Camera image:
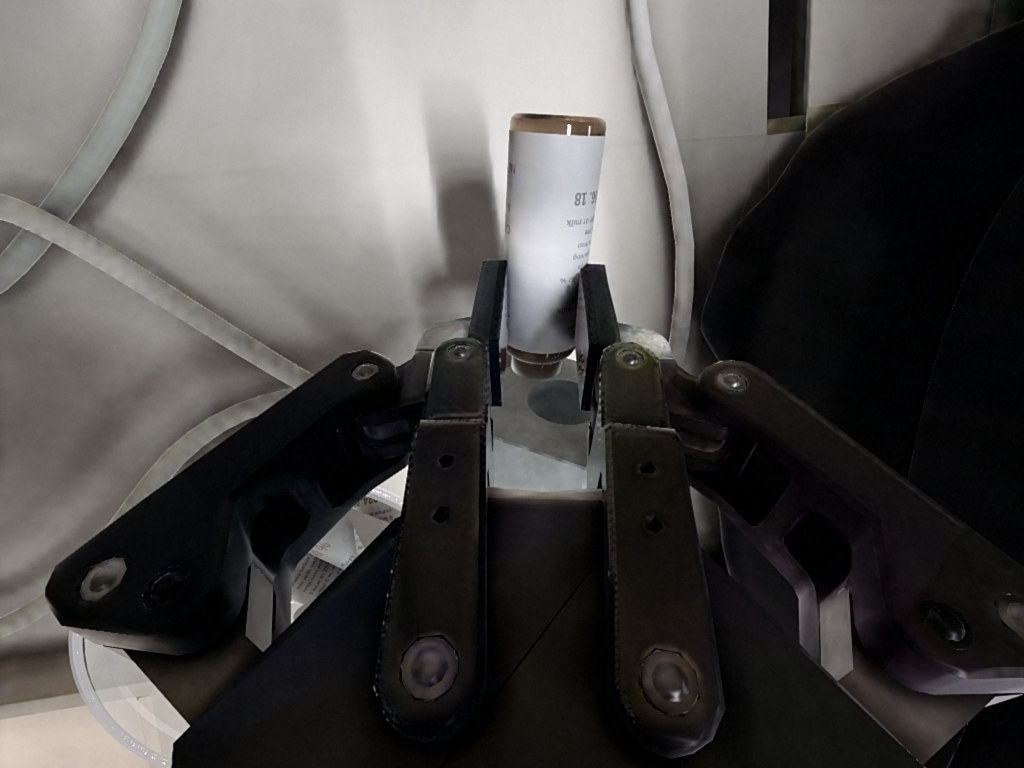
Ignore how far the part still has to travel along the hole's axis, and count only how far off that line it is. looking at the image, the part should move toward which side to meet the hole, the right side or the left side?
the right side
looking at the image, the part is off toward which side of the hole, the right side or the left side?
the left side
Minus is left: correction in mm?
10.3 mm
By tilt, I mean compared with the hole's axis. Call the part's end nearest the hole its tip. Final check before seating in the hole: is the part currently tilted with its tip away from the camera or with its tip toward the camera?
It is tilted with its tip 4° toward the camera.
